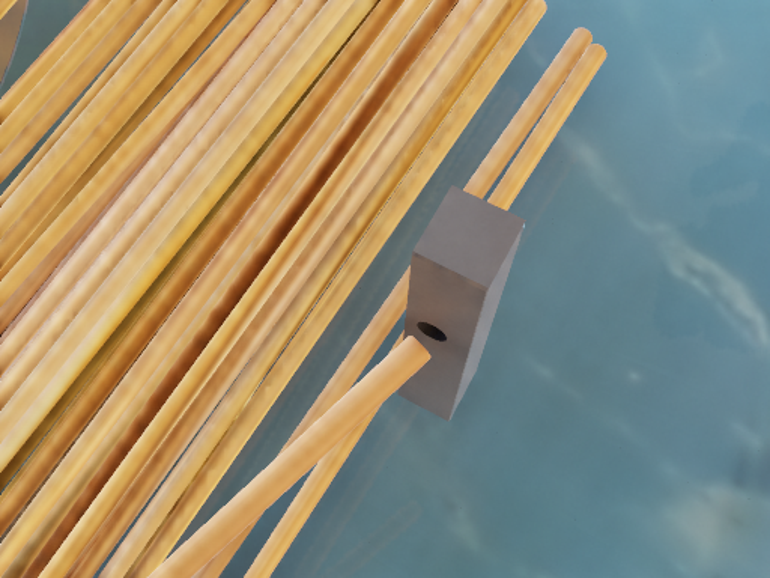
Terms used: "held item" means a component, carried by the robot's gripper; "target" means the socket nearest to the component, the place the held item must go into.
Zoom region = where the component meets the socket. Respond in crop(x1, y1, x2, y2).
crop(310, 280, 470, 440)
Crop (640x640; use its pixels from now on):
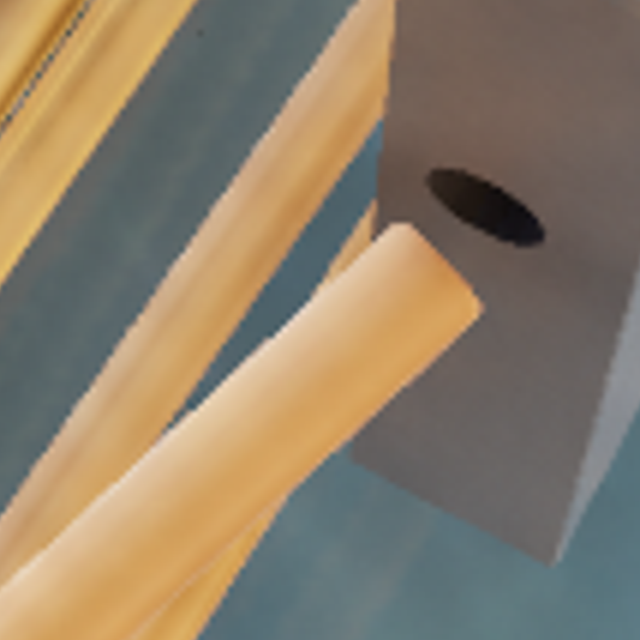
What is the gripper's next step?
Swing the component's rear end 18° right and 14° to the near side, pivoting on its leading end. Move the component 1 mm right and 1 mm to the near side. Then guide it straight in.
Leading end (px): (442, 264)
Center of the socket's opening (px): (485, 207)
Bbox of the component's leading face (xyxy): [401, 219, 484, 310]
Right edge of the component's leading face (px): (485, 311)
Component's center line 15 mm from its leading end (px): (251, 442)
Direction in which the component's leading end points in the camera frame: [0.74, -0.67, 0.10]
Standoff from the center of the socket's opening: 4 mm
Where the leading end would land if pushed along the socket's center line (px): (475, 206)
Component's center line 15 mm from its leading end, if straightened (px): (319, 484)
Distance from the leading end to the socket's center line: 1 mm
